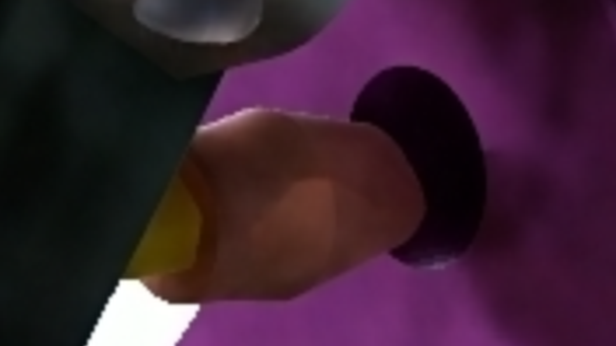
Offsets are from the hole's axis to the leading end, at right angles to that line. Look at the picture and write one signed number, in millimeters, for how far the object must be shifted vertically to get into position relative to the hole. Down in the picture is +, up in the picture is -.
-0.8 mm
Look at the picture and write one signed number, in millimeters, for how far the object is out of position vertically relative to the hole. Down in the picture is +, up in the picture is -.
+0.8 mm
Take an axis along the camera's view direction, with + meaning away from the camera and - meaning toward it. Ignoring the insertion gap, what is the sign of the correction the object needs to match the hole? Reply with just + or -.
+
